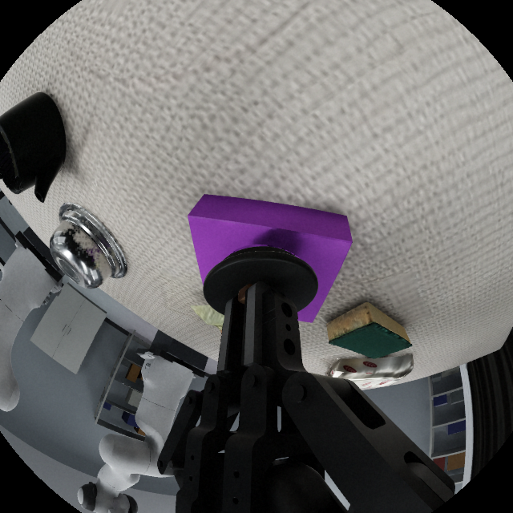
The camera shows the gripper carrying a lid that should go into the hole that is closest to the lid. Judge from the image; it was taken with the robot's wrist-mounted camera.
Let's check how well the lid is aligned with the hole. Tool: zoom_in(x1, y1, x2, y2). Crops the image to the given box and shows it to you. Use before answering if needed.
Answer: zoom_in(140, 80, 370, 310)
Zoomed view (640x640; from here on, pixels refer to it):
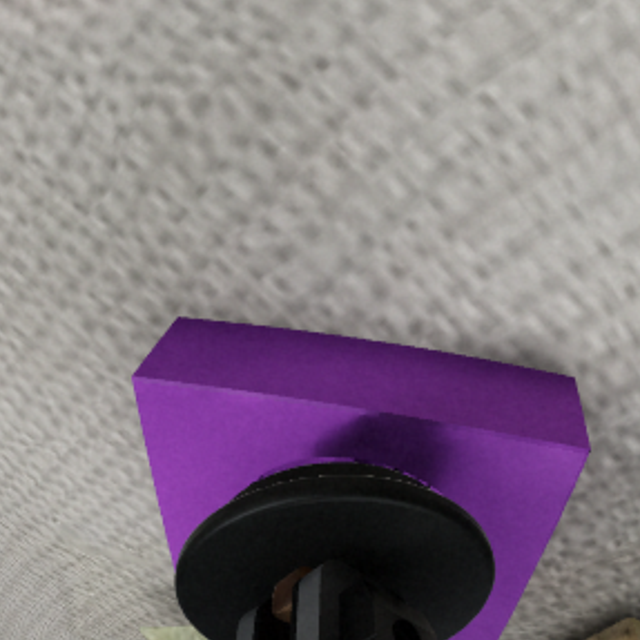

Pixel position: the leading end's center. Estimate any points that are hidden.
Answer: (333, 549)

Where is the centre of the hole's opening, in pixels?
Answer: (351, 549)

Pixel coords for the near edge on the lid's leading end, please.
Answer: (351, 461)

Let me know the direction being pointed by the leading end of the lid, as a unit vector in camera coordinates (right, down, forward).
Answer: [-0.04, -0.73, 0.68]

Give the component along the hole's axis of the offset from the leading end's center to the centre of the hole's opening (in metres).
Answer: 0.0221 m

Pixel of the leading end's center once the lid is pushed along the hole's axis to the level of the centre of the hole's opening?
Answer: (352, 473)

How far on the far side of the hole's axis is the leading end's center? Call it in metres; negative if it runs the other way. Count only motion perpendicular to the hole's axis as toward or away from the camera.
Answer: -0.0264

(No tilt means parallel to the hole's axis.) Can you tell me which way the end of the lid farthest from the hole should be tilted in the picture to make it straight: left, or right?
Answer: Left

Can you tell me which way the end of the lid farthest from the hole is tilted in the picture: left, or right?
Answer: Right

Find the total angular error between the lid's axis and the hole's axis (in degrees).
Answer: 14°
